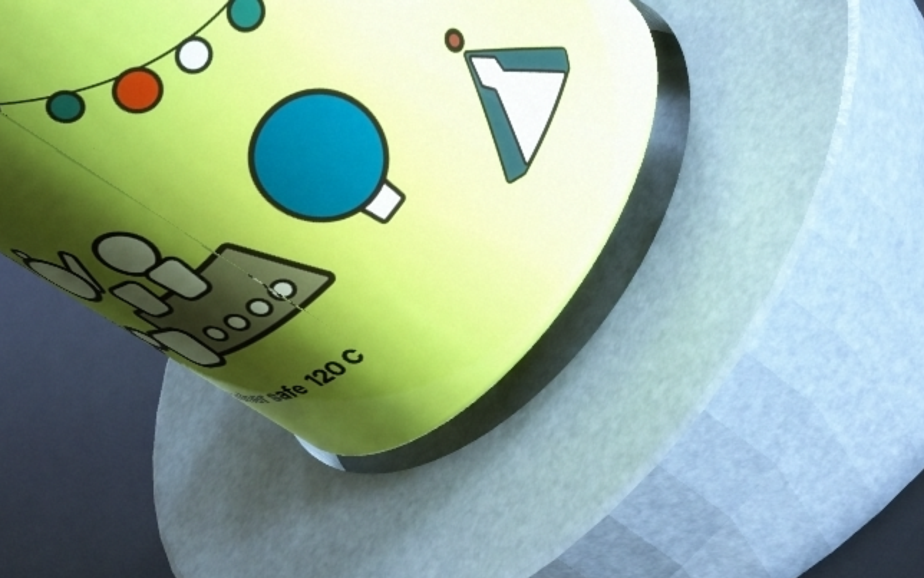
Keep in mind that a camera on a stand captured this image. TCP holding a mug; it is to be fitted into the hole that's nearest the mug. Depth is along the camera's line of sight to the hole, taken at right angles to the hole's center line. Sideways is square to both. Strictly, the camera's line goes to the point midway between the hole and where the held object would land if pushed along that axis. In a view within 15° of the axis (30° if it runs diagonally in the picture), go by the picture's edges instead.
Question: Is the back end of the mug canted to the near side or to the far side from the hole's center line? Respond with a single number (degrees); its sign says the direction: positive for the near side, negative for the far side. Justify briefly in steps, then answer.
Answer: Leading end at (467, 221)
50 mm back along its center line: (216, 43)
If it were straight, that would be at (231, 43)
The difference has a component of 13.5 px to the far side
At about 3.02 px/mm, that's 13.5 / 3.02 = 4.5 mm
Its back end leans asin(4.5 / 50) = 5° that way, so its leading end points to the near side
Answer: -5
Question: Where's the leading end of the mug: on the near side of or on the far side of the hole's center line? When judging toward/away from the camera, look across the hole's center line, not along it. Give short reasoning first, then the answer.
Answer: Leading end at (467, 221), hole at (473, 225)
Gap along the axis ≈ 4.9 mm
Pushed straight in, it lands at (489, 238)
Its miss has a component of 20.3 px to the near side
Scale that way ≈ 3.42 px/mm
Offset = 20.3 / 3.42 = 5.9 mm
Answer: Near side
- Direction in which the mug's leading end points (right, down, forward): [0.73, 0.50, 0.47]
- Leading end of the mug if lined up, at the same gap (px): (451, 209)
